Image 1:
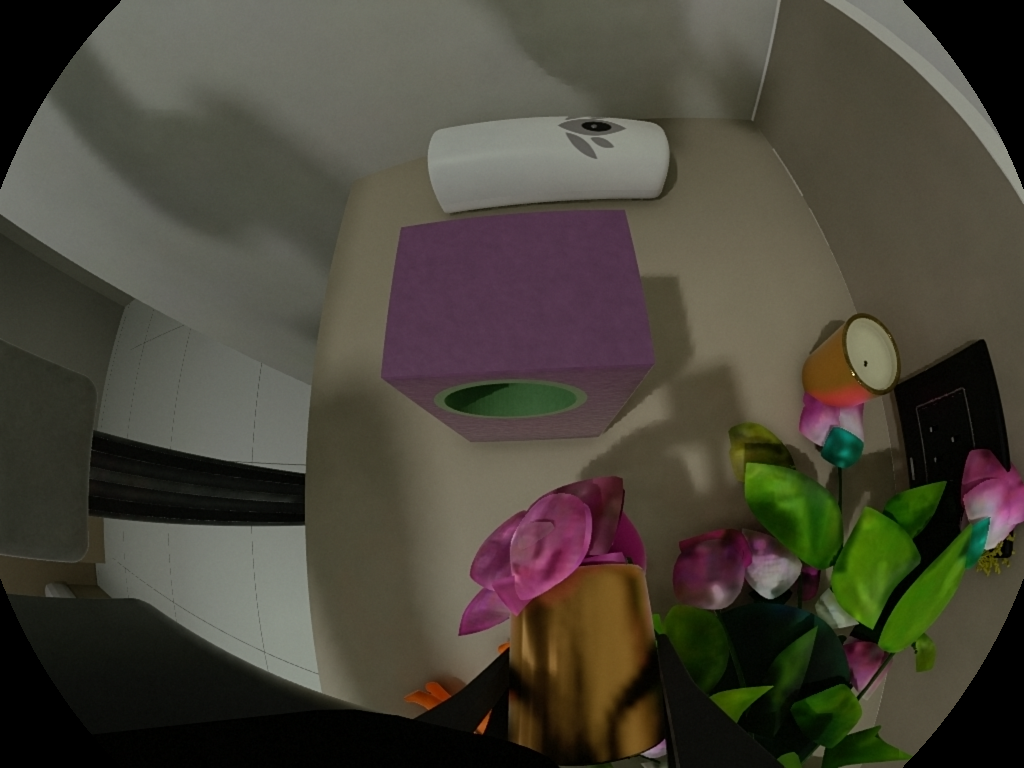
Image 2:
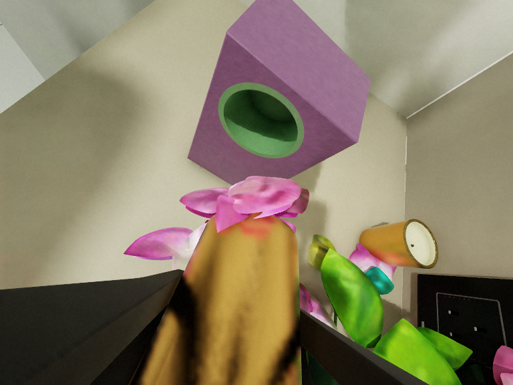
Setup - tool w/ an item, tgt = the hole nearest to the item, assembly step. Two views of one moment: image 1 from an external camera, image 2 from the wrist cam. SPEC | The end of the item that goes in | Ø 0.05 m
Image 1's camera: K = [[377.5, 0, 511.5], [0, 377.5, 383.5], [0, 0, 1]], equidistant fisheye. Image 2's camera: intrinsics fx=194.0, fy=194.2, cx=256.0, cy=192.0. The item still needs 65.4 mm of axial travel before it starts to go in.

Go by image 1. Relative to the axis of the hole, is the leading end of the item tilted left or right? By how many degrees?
left, 2°

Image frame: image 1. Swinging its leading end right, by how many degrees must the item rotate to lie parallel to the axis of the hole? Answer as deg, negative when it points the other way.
2

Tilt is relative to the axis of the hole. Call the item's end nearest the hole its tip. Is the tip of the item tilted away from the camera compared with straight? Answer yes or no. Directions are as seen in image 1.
yes

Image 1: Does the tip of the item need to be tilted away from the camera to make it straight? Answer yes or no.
no

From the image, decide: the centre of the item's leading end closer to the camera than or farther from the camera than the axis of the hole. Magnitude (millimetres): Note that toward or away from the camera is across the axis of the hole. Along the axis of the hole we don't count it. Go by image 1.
closer, 4.1 mm

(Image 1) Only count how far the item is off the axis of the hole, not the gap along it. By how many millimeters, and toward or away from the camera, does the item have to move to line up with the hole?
4.1 mm away from the camera.

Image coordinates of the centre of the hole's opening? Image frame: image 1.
(510, 402)

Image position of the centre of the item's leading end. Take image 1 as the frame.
(577, 575)

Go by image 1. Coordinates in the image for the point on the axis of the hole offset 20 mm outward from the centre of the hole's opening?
(511, 454)

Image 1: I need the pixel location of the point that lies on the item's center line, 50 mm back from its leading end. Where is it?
(586, 709)

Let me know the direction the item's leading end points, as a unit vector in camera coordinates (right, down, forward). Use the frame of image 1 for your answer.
[-0.03, -0.80, 0.61]

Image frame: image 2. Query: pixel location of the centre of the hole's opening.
(259, 127)

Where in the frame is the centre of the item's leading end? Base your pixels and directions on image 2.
(251, 235)

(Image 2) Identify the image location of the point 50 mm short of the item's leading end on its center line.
(224, 361)

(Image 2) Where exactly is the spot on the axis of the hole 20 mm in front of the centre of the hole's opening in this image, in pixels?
(247, 149)

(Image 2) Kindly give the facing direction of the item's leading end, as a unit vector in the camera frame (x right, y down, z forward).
[0.17, -0.71, 0.69]

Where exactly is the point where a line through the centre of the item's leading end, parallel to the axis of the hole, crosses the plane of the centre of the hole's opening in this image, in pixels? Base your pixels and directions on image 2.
(289, 144)

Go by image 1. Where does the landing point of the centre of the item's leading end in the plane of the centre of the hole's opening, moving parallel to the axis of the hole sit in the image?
(570, 397)

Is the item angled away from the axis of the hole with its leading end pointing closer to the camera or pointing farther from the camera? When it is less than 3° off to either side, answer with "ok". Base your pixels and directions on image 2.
farther

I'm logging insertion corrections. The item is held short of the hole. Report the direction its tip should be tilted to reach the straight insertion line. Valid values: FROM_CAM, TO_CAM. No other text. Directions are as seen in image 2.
TO_CAM
